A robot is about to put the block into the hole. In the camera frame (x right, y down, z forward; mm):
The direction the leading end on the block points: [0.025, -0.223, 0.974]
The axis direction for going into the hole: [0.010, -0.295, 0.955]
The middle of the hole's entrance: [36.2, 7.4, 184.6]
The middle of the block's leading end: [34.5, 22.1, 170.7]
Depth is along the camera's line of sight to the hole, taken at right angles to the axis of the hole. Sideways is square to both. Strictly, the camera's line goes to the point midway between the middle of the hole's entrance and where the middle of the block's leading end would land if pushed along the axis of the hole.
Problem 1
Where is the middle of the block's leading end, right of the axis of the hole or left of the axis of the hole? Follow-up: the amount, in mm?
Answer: 5.8 mm left
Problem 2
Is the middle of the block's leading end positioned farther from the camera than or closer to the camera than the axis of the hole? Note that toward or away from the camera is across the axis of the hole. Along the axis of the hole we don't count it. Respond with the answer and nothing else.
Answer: farther
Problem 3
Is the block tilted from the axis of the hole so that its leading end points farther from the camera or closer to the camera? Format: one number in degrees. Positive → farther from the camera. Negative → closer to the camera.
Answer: 4
